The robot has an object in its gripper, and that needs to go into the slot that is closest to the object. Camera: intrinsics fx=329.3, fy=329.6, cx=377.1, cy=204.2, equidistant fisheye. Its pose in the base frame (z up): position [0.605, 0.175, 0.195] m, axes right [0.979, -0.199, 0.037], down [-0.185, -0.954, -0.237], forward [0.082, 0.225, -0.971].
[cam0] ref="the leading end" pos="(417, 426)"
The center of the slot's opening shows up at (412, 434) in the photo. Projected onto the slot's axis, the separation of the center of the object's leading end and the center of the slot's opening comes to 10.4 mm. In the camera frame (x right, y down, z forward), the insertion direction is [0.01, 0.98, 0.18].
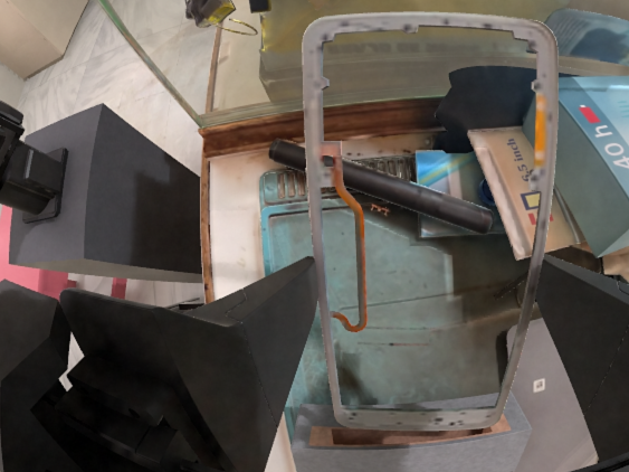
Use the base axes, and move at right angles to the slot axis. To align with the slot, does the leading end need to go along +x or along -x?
-x
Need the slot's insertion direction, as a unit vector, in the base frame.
[-0.16, -0.90, -0.41]
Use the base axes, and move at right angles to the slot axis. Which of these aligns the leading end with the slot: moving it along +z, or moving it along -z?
-z
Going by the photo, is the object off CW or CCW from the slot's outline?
It's off 7° CW.
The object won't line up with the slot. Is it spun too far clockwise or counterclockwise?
It's spun 7° too far clockwise.
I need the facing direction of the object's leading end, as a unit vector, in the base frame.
[-0.14, -0.86, -0.49]
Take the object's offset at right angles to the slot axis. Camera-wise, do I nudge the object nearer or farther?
farther
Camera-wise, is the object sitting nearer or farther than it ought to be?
nearer
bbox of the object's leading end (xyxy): [343, 418, 491, 428]
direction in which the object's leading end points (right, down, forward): [0.02, 0.96, 0.27]
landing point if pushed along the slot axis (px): (416, 439)
